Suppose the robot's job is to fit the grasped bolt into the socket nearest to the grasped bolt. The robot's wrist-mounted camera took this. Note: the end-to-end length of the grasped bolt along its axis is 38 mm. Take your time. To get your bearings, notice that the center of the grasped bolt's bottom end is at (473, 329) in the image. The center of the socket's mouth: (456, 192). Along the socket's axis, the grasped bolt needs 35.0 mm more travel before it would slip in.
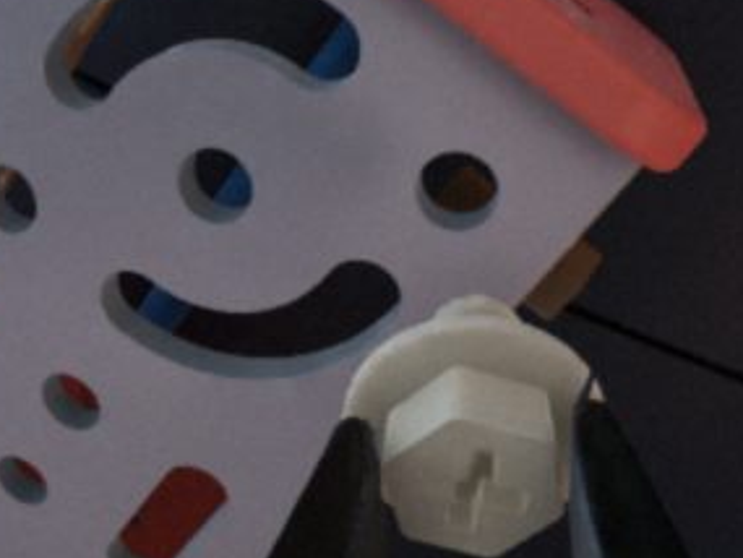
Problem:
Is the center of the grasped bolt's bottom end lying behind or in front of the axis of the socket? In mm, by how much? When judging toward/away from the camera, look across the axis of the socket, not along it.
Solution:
Behind, 8.4 mm

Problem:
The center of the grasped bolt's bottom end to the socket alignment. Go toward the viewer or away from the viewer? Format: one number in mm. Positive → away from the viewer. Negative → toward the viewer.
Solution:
-8.4

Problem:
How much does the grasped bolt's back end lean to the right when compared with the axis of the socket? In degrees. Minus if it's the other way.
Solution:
+3.6

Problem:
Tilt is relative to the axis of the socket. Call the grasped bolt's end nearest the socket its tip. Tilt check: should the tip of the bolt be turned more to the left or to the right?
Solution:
right

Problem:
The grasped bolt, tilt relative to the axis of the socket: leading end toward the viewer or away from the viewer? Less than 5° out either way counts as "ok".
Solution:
ok
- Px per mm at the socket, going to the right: 5.4
